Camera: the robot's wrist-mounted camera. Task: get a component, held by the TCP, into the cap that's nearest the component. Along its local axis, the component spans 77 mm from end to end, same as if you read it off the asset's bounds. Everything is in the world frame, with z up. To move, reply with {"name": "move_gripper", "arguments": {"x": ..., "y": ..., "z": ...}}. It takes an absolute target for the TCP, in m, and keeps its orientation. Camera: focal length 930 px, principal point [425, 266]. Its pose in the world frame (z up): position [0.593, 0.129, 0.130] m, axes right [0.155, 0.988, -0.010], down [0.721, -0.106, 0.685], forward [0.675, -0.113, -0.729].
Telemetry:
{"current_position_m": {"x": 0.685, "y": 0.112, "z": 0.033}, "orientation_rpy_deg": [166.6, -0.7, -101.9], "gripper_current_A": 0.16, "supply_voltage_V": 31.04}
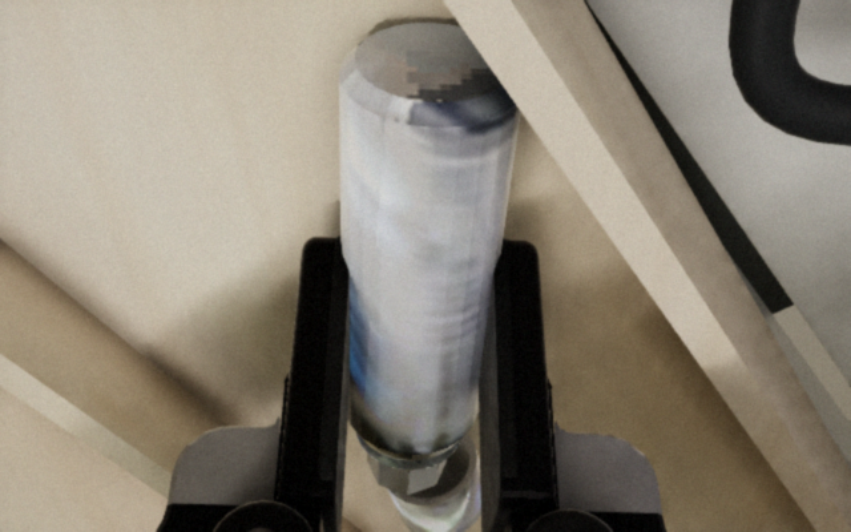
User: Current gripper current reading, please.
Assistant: 0.16 A
